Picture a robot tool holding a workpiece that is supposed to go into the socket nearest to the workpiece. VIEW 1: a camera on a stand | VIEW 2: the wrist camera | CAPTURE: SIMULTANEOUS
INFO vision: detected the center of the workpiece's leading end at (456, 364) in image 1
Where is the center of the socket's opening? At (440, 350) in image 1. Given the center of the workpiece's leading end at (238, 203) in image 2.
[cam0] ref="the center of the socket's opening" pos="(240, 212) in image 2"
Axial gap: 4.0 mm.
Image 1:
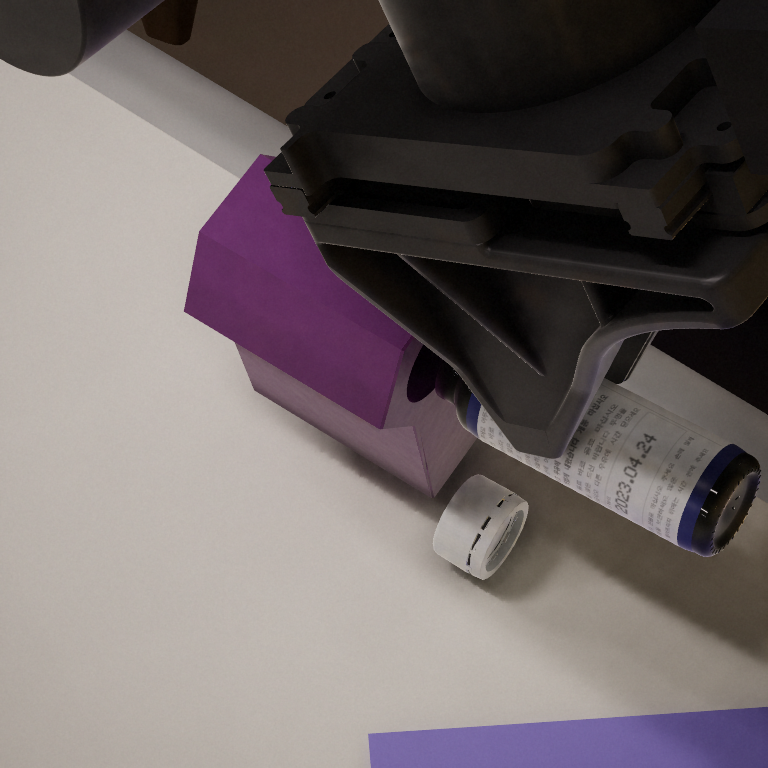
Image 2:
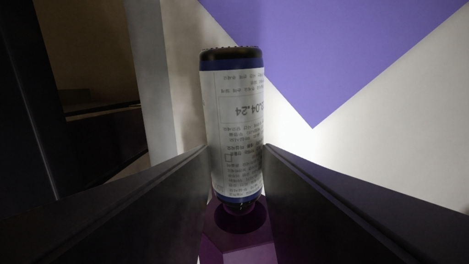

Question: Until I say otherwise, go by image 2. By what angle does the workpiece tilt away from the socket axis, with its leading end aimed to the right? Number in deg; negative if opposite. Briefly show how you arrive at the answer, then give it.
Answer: Leading end at (238, 203)
50 mm back along its center line: (233, 104)
If it were straight, that would be at (232, 102)
The difference has a component of 1.2 px to the right
At about 2.4 px/mm, that's 1.2 / 2.4 = 0.5 mm
Its back end leans asin(0.5 / 50) = 1° that way, so its leading end points to the left
Answer: -1
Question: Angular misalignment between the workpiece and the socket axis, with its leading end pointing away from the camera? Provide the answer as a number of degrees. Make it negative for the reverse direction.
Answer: 6
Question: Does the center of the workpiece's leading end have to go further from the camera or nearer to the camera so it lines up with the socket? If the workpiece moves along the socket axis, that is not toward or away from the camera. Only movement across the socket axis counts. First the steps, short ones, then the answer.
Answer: Image 2: leading end at (238, 203), socket at (240, 212)
Image 1: leading end at (456, 364), socket at (440, 350)
Let g be the gap along the axis, d the offset away from image 2's camera, and s the offset to the right in image 2
s ≈ -0.3 mm
In image 2 it looks 4.6 mm out along the axis: 0.78 g + 0.63 d = 4.6
In image 1 it looks 4.4 mm out along the axis: 0.95 g + 0.26 d - 0.15 s = 4.4
Solving: g = 3.9 mm, d = 2.5 mm
Answer: nearer
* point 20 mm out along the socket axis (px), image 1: (517, 395)
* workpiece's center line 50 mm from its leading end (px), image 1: (651, 466)
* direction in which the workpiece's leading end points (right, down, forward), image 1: [-0.81, -0.43, 0.40]
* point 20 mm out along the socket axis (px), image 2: (237, 176)
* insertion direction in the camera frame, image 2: [0.07, 0.96, 0.26]
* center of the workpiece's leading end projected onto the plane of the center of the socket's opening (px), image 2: (239, 209)
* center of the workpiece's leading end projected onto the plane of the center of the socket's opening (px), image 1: (441, 355)
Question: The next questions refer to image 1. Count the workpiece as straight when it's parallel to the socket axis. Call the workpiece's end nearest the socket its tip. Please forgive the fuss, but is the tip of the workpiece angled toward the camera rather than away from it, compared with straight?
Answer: No
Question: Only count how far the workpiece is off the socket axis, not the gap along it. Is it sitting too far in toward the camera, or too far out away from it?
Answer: Too far out away from it
